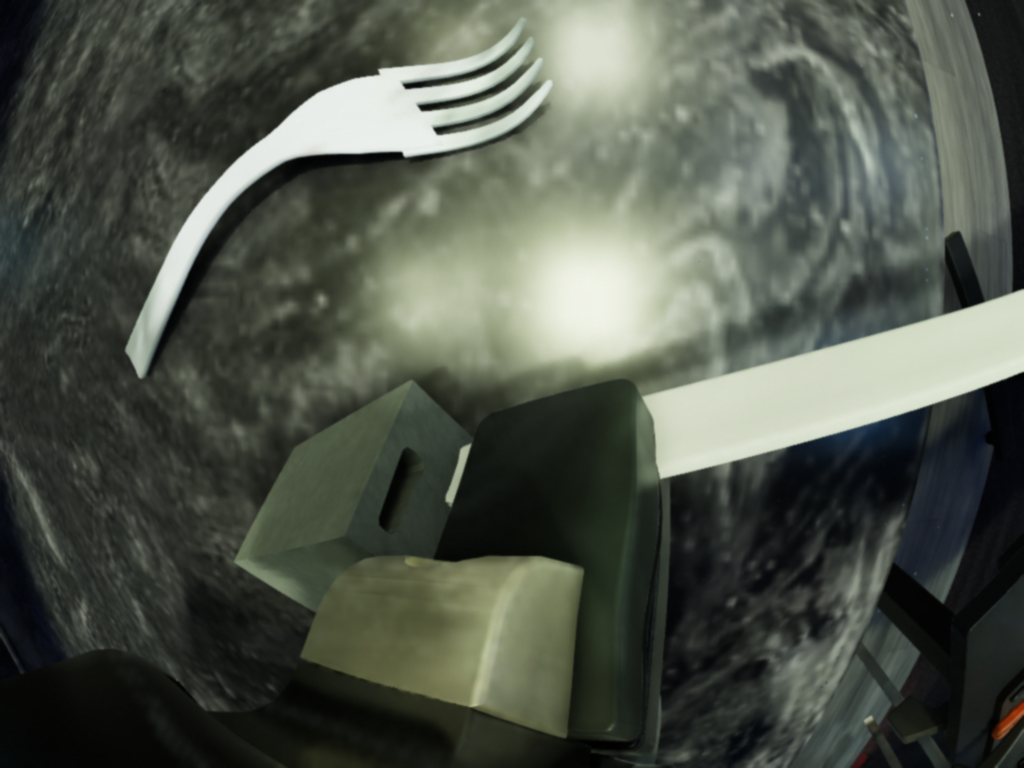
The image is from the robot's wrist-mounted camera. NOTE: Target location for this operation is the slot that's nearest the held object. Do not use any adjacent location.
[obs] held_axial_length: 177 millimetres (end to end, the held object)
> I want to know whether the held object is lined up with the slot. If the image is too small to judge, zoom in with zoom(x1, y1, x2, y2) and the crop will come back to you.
zoom(340, 158, 950, 768)
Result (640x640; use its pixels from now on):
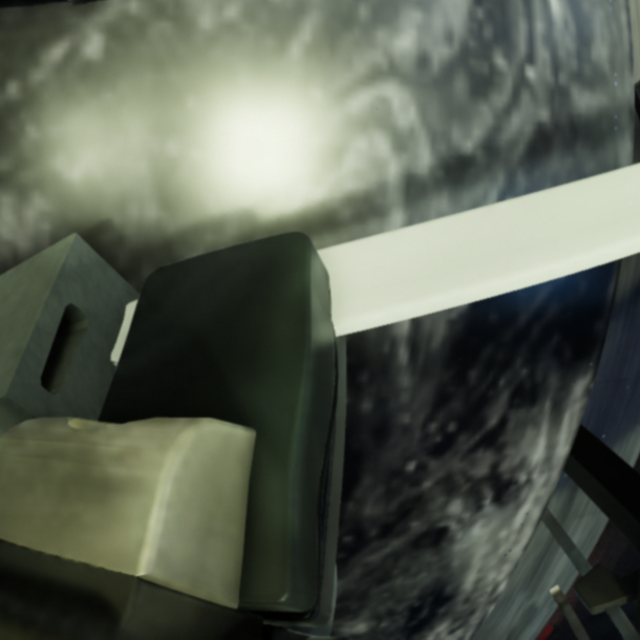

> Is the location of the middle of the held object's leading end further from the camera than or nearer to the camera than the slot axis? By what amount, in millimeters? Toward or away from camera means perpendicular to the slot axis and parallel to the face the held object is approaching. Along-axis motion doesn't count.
6.2 mm further

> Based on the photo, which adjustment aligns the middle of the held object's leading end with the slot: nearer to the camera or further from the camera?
nearer

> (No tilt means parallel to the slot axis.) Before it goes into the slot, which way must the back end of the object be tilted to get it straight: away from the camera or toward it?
The back end must be tilted 3° toward the camera.

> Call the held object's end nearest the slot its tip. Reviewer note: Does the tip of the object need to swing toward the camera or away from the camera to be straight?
The tip needs to swing 3° away from the camera.

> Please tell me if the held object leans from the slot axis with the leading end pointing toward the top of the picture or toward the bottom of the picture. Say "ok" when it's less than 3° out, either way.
up
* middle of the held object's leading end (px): x=125, y=336
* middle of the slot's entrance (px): x=66, y=349
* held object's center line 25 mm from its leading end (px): x=303, y=300
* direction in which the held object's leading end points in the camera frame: [-0.85, 0.25, 0.46]
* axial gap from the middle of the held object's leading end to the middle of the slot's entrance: 5.4 mm
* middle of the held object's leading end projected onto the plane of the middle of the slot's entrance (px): x=98, y=345
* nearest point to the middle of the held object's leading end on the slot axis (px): x=93, y=339
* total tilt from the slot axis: 8°
